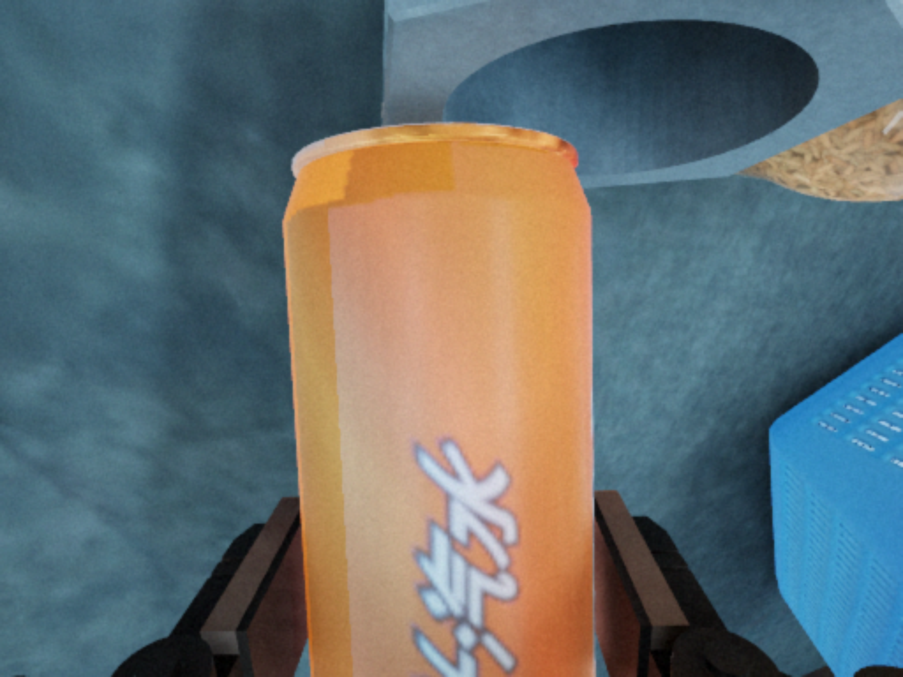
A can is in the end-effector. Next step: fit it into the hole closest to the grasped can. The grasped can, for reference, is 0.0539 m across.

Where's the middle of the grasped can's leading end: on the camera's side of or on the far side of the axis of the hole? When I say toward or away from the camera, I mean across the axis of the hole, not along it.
far side
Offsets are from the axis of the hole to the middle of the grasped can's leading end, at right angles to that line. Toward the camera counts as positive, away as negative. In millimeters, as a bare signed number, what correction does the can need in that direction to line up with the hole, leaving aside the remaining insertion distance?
6.0
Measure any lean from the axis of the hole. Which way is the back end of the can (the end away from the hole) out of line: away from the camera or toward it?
Away from the camera
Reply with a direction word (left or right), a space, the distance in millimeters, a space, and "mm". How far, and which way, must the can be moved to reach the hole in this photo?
right 29.7 mm
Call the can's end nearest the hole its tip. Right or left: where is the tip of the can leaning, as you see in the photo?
left
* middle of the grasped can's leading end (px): (435, 165)
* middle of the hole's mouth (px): (611, 122)
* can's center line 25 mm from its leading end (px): (440, 304)
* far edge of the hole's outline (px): (588, 175)
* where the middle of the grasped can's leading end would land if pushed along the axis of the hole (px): (436, 141)
